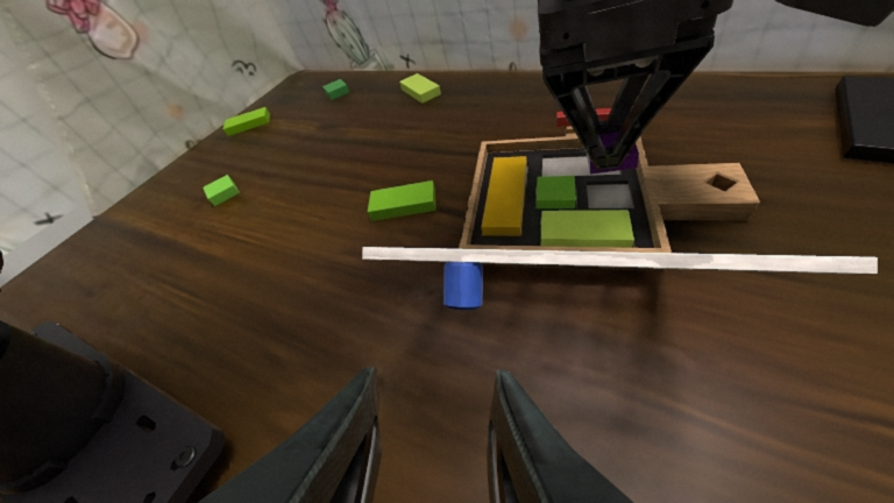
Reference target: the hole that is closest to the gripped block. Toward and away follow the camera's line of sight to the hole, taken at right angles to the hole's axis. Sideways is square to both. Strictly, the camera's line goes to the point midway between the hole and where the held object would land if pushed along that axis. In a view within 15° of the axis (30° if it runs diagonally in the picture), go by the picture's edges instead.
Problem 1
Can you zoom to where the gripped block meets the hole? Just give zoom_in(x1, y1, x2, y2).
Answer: zoom_in(530, 120, 660, 250)
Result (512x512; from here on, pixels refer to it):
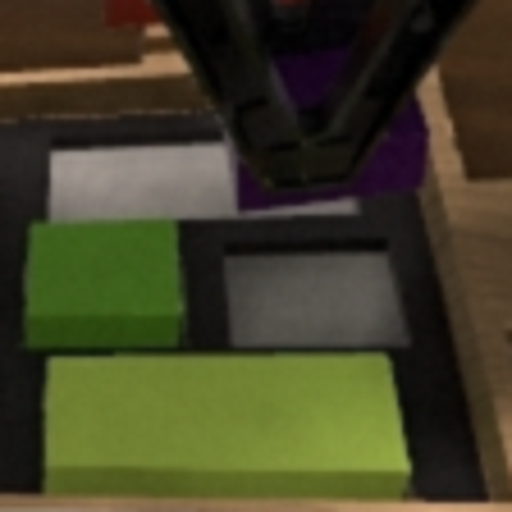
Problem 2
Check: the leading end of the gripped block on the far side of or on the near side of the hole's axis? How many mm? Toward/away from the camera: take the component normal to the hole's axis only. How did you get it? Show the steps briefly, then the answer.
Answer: Leading end at (316, 152), hole at (312, 291)
Gap along the axis ≈ 35.2 mm
Pushed straight in, it lands at (286, 312)
Its miss has a component of 24.1 px to the near side
Scale that way ≈ 3.65 px/mm
Offset = 24.1 / 3.65 = 6.6 mm
Answer: near side, 6.6 mm
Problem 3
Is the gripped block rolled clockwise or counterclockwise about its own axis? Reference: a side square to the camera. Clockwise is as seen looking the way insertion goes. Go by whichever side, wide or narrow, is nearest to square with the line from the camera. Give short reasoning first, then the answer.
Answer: Across its leading end, its midline runs from (228, 164) to (408, 138)
Square to the camera, that would run from (227, 157) to (409, 146)
So it's rolled about 9° counterclockwise
Answer: counterclockwise
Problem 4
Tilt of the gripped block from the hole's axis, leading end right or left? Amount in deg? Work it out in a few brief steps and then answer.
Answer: Leading end at (316, 152)
10 mm back along its center line: (318, 100)
If it were straight, that would be at (326, 99)
The difference has a component of 6.9 px left
At about 6.8 px/mm, that's 6.9 / 6.8 = 1.0 mm
Its rear end leans asin(1.0 / 10) = 6° that way, so its leading end points right
Answer: right, 6 deg
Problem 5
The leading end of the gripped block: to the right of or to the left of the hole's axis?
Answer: left
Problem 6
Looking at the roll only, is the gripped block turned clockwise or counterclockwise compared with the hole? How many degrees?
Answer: counterclockwise, 2 deg
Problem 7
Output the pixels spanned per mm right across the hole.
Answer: 5.9
